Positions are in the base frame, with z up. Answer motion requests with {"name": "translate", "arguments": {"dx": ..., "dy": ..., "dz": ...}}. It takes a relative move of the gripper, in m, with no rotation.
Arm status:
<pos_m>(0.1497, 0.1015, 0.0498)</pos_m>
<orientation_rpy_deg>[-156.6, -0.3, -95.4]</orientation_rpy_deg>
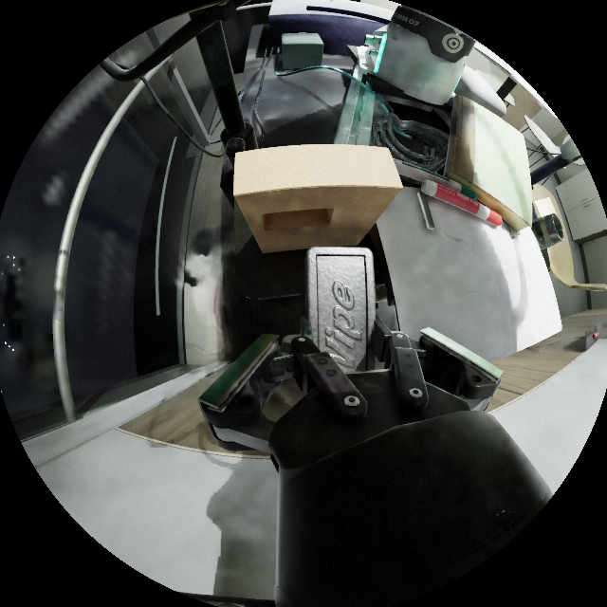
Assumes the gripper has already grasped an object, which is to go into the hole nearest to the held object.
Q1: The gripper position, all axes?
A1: (0.1497, 0.1015, 0.0498)
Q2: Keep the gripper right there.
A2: {"name": "translate", "arguments": {"dx": 0.0000, "dy": 0.0000, "dz": 0.0000}}
